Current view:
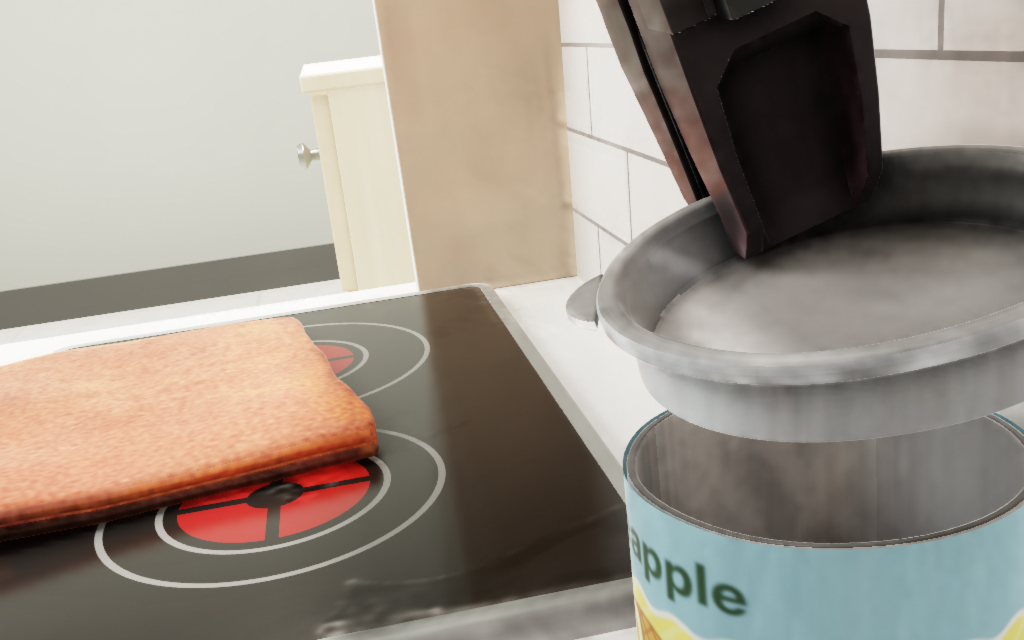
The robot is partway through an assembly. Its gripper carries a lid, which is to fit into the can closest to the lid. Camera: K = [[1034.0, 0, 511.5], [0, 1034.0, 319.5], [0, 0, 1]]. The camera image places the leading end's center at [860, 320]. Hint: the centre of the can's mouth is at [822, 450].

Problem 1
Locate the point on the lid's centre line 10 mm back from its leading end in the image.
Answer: [849, 251]

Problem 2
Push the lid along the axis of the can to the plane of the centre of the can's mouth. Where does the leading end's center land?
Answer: [864, 521]

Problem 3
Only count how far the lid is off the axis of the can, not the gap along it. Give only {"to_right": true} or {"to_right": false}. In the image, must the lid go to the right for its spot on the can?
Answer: {"to_right": false}

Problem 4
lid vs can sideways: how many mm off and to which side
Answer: 6 mm, right

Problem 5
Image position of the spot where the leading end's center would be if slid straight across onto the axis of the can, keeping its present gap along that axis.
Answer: [817, 275]

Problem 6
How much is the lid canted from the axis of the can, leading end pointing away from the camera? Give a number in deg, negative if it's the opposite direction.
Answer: 9

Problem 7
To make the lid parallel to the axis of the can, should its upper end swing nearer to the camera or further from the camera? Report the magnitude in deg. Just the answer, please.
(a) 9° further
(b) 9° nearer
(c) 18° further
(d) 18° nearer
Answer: a

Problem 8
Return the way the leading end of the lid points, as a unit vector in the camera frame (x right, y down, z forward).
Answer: [0.28, 0.88, 0.38]

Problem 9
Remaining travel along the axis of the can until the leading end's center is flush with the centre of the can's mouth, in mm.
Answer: 29 mm

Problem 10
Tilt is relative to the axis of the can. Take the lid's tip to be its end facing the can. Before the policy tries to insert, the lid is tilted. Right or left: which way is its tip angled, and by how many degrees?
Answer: Right, 8 degrees

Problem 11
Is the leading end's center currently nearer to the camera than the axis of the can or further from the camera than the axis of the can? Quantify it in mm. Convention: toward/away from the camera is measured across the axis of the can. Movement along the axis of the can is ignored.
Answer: Nearer, 23 mm

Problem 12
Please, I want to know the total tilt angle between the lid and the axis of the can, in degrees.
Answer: 12°
